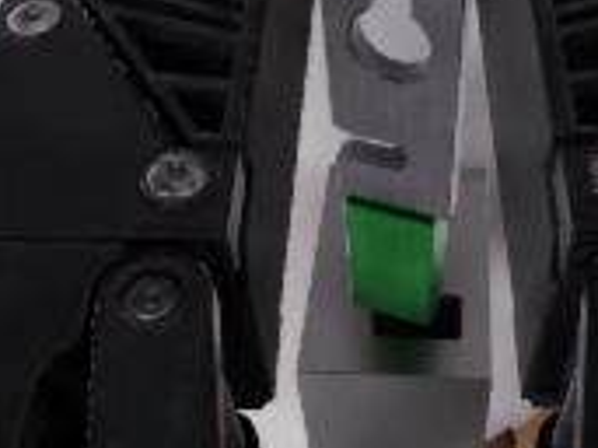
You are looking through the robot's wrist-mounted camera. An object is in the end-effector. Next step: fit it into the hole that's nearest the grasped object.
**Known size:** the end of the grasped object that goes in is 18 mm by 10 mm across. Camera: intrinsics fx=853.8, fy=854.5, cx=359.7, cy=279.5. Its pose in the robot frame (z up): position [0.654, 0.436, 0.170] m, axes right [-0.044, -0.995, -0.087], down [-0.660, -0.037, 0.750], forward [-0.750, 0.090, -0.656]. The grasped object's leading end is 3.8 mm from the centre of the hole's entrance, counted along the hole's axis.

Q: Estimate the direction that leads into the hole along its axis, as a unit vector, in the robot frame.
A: [-1.00, 0.00, 0.00]
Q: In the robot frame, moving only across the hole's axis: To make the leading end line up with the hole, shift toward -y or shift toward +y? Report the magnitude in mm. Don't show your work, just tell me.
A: -y, 4 mm
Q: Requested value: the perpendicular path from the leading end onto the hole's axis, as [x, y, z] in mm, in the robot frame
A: [0.0, -4.1, 1.4]
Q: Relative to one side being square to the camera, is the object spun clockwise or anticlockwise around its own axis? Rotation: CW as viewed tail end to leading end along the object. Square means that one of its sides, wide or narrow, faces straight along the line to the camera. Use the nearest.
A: Clockwise
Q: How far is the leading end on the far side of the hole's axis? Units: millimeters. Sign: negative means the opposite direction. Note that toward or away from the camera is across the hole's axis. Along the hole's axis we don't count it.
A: 2
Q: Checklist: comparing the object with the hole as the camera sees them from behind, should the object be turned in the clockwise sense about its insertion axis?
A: No
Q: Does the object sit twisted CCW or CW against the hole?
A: It sits twisted 16° CW.
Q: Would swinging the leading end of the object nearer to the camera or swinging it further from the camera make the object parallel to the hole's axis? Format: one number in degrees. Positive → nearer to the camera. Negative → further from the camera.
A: 7
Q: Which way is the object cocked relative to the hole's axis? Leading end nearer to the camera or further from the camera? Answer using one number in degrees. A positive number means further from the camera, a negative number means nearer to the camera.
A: 7
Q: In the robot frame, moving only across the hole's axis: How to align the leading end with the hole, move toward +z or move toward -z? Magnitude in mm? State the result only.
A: +z, 1 mm
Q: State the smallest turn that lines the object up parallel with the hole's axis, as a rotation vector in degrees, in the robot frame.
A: [0, 7, 1]
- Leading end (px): [397, 298]
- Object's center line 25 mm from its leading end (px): [396, 228]
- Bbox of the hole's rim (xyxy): [366, 292, 462, 340]
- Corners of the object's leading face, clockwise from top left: [367, 270], [443, 292], [429, 328], [351, 305]
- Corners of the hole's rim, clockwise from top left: [371, 292], [462, 295], [462, 340], [366, 336]
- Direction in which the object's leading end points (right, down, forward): [0.04, 0.57, 0.82]
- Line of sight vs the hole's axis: 39°
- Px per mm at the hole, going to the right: 4.5
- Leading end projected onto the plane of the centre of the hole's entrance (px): [397, 310]
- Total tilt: 7°
